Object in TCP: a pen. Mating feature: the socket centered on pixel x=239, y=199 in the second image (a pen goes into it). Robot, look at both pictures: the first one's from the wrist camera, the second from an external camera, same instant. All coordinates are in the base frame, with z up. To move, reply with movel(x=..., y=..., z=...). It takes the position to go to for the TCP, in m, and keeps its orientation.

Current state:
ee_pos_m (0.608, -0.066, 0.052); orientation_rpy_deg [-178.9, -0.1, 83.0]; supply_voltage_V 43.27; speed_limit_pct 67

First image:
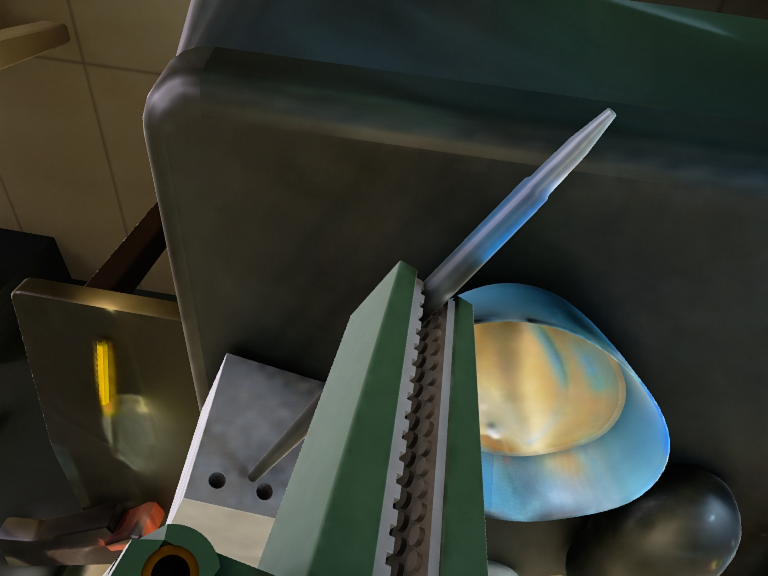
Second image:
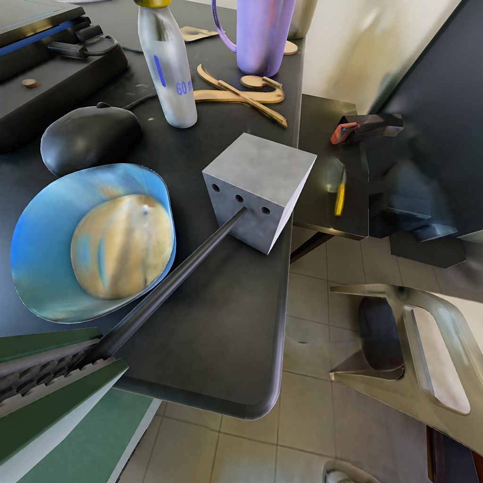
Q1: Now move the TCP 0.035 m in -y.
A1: movel(x=0.608, y=-0.101, z=0.052)
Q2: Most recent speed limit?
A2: 67%
